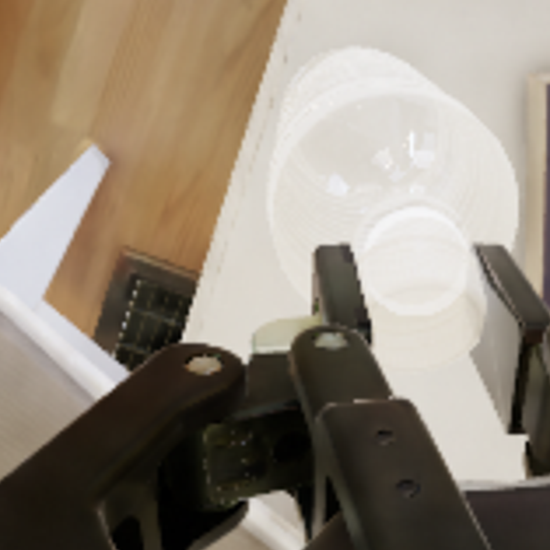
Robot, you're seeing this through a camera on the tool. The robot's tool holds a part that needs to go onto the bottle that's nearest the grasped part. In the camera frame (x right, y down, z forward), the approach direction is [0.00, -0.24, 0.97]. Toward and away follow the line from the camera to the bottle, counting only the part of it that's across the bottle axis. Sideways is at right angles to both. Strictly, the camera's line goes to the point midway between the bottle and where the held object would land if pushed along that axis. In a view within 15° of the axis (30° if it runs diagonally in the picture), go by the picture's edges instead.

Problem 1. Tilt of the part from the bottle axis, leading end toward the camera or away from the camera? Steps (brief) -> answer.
If it were straight, the part would be seen about 22° from end-on
It's seen about 46° from end-on
Its rear end leans 46 - 22 = 24° away from the camera, so its leading end points toward the camera
Answer: Toward

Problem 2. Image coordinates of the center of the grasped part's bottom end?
(410, 287)

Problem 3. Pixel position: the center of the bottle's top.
(418, 267)

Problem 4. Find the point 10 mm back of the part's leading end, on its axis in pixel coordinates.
(418, 325)

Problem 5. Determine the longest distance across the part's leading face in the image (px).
142 px

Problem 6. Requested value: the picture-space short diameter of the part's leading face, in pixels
99 px

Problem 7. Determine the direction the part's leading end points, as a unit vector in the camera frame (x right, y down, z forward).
[-0.05, -0.62, 0.78]

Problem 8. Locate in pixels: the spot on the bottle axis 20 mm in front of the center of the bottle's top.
(433, 304)

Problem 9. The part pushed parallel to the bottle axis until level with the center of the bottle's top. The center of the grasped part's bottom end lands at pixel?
(405, 273)

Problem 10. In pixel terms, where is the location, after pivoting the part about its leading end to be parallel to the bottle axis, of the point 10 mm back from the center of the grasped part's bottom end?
(417, 306)
